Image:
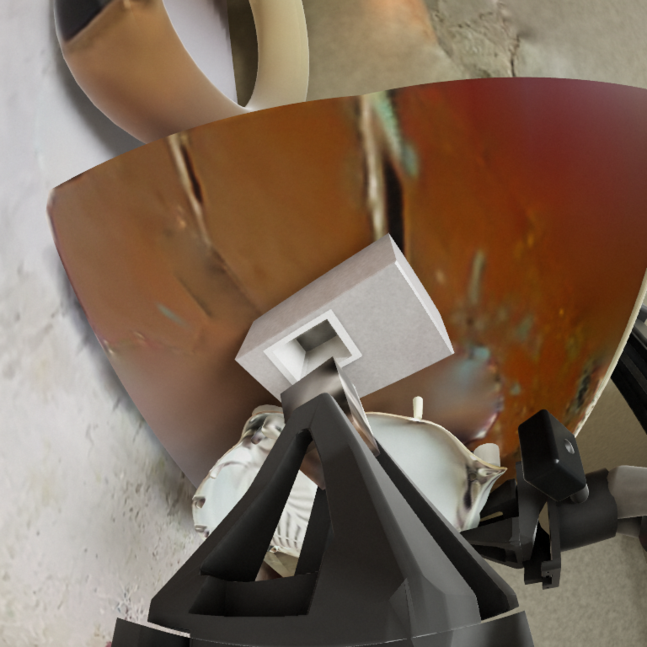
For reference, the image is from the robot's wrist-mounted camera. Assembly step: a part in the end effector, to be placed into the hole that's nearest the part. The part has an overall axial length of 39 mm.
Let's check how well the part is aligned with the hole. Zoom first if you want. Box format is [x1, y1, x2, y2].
[230, 250, 420, 440]
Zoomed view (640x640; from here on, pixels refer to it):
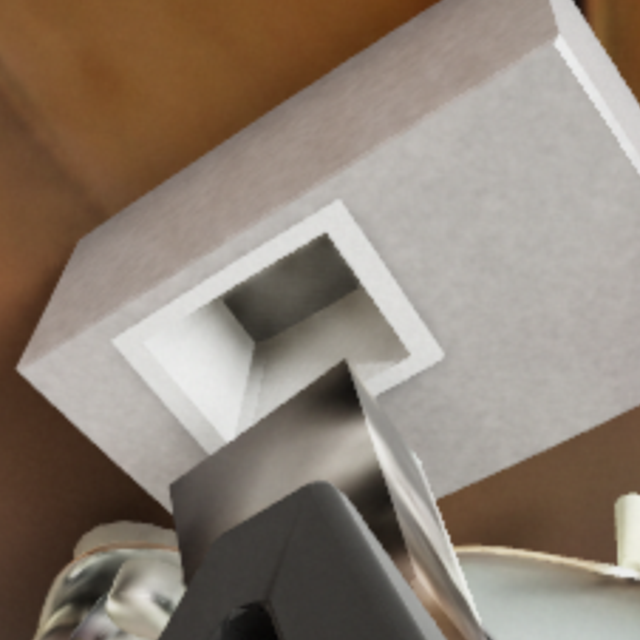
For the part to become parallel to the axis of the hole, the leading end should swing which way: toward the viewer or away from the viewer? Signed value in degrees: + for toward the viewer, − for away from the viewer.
11.9
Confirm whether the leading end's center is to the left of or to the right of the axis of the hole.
Right
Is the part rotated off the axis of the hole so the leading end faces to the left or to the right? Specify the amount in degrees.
10.3° left
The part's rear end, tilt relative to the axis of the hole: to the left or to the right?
Right
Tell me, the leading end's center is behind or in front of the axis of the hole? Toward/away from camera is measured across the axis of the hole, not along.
Behind
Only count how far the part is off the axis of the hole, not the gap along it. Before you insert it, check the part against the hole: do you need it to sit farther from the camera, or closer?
Closer
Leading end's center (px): (294, 473)
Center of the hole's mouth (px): (276, 350)
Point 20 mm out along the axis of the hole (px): (254, 459)
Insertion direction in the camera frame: [0.10, -0.55, 0.83]
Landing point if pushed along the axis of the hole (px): (308, 384)
